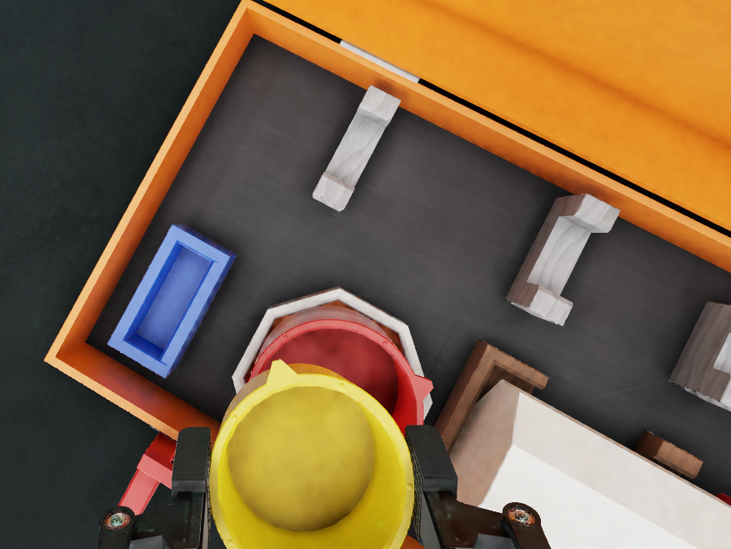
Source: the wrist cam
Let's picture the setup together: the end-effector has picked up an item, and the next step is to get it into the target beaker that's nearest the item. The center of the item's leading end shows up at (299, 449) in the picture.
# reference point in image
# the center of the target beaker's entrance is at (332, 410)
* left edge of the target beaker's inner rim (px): (251, 408)
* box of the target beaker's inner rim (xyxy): [252, 327, 415, 495]
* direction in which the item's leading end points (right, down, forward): [0.02, 0.25, 0.97]
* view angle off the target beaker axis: 13.9 deg
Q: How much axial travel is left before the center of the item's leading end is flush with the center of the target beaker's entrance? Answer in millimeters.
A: Unclear from nearly end-on: probably 6 to 30 mm. A side view would help.
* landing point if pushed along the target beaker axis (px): (300, 434)
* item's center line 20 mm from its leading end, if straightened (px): (299, 472)
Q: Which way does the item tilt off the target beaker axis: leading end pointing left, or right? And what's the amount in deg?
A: 4.2 deg left
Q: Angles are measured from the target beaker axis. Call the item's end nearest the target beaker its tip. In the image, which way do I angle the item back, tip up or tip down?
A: Tip up
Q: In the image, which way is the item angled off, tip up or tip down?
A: Tip down
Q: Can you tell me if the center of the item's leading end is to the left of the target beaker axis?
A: yes
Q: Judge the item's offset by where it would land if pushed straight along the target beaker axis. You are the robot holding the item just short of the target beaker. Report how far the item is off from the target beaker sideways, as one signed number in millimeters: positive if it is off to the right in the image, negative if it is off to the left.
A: -10.2 mm
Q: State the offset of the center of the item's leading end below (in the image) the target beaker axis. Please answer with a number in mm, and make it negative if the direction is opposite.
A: 7.4
